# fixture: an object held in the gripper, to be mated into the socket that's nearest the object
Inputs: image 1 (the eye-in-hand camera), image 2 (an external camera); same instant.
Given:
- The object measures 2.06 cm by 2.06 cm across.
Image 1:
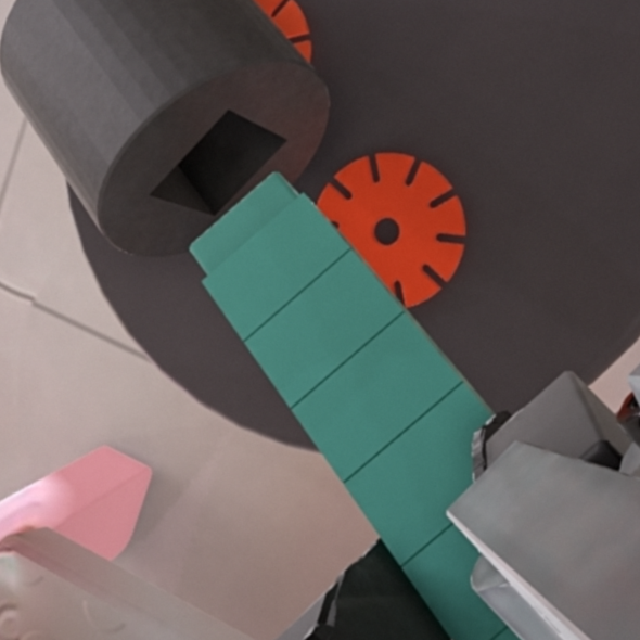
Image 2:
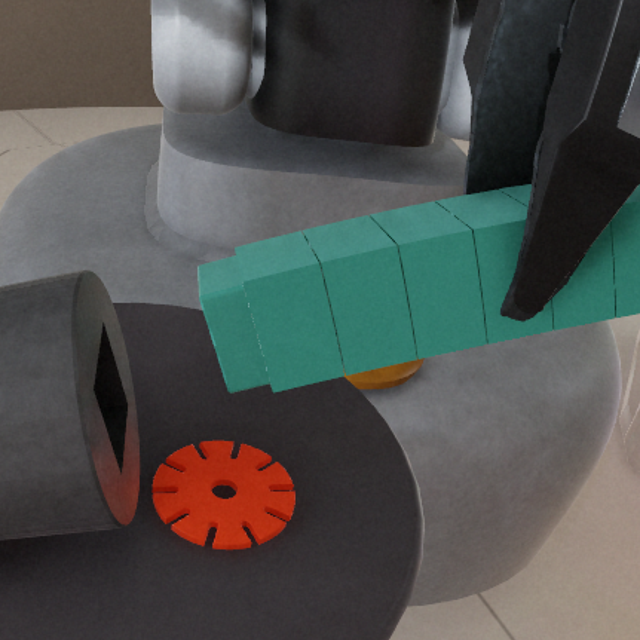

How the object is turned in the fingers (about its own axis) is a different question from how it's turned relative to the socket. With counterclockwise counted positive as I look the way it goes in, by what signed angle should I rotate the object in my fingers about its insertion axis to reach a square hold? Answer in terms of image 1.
7°
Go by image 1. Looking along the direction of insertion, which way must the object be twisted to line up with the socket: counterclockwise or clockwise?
counterclockwise
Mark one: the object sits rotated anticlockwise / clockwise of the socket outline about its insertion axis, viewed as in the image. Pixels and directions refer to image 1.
clockwise
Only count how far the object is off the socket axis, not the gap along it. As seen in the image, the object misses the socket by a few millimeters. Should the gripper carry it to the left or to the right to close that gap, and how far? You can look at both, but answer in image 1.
To the right, 1.9 mm
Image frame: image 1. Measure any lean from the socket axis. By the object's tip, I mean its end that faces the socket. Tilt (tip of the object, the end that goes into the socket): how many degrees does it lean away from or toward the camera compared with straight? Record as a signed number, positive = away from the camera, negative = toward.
7°
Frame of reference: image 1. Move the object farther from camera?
Yes
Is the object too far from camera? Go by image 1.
No
